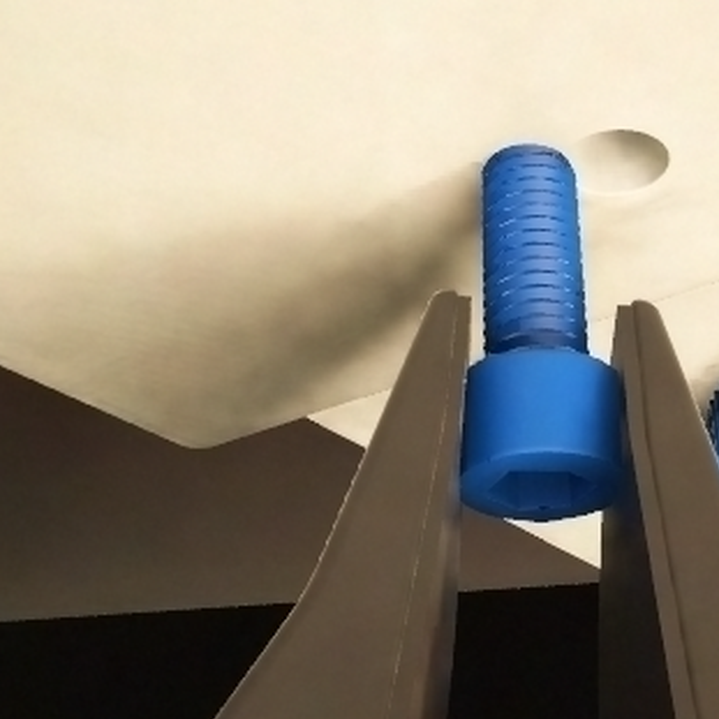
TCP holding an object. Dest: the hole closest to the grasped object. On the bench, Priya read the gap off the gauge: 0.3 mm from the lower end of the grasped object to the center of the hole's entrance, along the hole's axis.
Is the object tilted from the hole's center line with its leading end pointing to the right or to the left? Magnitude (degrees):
left, 1°
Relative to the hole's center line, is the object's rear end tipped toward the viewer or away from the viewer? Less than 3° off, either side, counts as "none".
none
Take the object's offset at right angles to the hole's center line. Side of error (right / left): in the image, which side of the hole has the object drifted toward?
Left
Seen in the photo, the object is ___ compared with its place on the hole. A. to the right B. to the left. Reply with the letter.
B
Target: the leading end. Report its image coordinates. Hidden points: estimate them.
[528, 173]
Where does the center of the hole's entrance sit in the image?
[616, 164]
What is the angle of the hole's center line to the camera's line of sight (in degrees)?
53°
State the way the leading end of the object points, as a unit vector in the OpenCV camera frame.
[-0.02, -0.79, 0.61]
